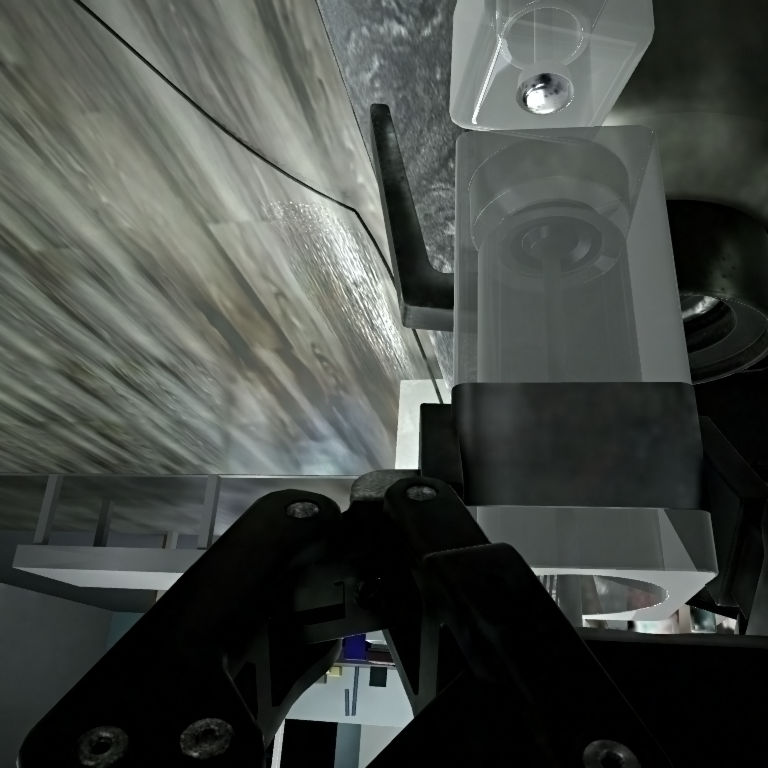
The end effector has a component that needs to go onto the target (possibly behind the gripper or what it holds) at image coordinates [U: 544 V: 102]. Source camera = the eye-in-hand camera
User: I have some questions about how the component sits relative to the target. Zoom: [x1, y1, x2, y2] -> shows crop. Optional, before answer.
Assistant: [390, 30, 710, 350]
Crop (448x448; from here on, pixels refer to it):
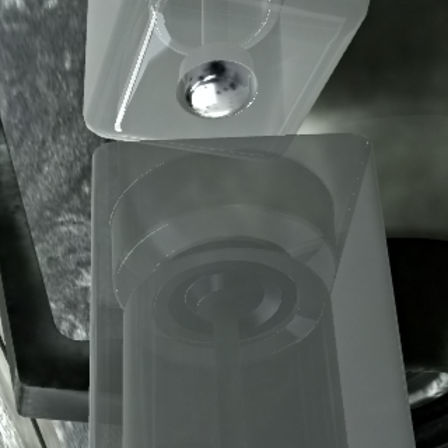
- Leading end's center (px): (220, 227)
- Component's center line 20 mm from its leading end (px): (225, 314)
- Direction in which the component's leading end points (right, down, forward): [0.05, -0.89, 0.45]
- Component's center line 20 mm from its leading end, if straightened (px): (221, 318)

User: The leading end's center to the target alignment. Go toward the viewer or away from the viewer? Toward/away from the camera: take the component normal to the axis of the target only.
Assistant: Away

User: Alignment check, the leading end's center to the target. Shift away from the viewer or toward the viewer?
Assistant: Away

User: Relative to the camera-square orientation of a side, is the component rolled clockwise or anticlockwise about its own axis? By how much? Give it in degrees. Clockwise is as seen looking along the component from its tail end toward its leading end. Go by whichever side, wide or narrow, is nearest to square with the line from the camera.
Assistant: 7° clockwise

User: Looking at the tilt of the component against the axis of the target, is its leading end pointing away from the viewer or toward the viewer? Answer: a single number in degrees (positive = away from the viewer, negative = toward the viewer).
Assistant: +4

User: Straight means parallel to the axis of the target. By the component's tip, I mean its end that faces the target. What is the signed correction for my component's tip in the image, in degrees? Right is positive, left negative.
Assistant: 2°
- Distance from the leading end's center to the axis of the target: 4.5 mm
